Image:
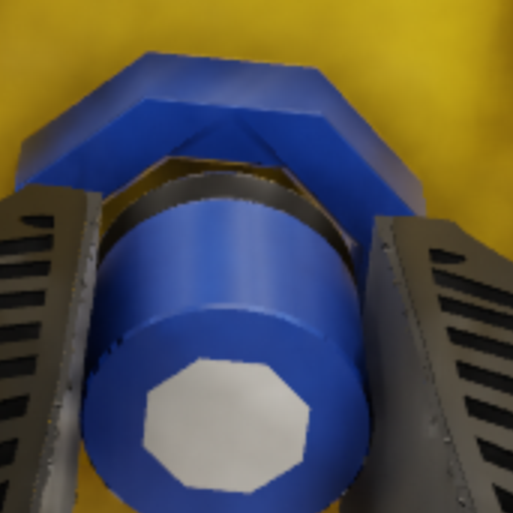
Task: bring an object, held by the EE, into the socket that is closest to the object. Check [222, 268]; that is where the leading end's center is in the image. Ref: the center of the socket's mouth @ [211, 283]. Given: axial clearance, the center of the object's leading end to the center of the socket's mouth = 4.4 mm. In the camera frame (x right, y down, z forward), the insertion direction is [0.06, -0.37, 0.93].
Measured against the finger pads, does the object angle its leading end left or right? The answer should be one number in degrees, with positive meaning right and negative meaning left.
0
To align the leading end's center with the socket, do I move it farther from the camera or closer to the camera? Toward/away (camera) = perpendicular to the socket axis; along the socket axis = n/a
Farther
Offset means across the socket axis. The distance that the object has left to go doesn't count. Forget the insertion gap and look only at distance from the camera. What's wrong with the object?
Too close to the camera.
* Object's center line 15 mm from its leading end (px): [224, 386]
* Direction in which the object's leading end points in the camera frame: [0.06, -0.37, 0.93]
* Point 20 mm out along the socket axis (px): [212, 440]
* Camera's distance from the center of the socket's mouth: 16.8 cm
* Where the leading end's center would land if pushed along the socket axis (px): [221, 238]
